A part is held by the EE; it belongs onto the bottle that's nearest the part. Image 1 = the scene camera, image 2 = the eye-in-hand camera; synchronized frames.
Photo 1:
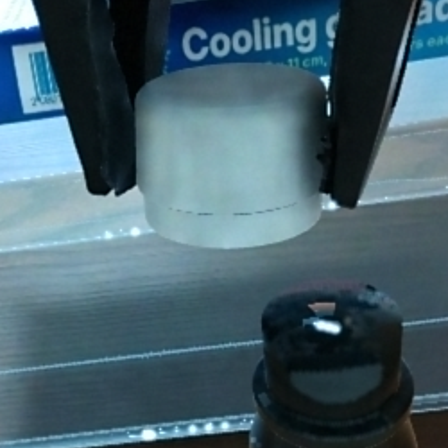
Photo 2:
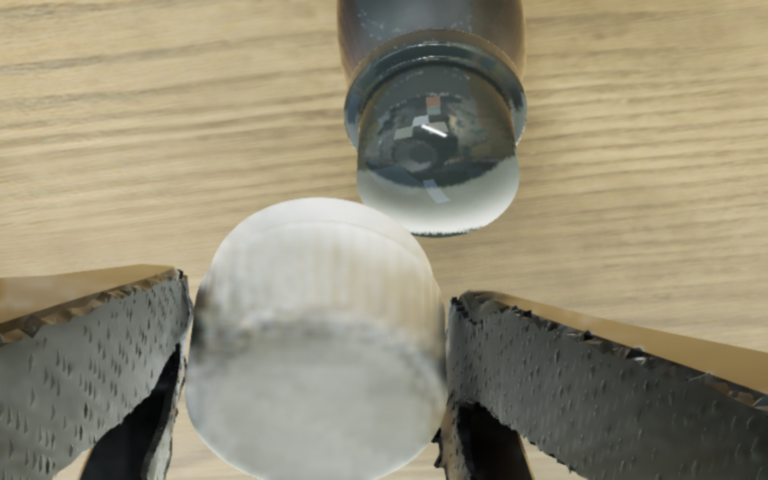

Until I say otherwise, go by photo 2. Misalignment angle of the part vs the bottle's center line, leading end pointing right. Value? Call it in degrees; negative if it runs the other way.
-2.3

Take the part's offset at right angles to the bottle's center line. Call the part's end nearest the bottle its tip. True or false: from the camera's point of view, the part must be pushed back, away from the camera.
True

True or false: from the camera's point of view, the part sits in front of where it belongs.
True

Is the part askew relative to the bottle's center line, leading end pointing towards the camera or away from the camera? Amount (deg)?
away, 9.3°

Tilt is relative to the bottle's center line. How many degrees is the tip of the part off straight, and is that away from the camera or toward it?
9.3°, away from the camera
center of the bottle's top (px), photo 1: [330, 319]
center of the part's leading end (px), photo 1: [232, 211]
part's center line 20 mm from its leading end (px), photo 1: [229, 91]
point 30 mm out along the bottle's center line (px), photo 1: [329, 169]
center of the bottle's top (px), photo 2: [437, 181]
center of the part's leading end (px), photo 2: [322, 288]
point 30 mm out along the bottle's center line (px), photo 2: [444, 344]
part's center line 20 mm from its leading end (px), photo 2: [316, 403]
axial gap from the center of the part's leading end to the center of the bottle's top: 22 mm
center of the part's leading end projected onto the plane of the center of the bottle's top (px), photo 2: [331, 174]
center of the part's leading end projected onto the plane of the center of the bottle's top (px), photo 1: [241, 314]

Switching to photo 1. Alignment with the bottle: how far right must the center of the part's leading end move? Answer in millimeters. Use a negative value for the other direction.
15

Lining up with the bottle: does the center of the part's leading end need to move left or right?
right
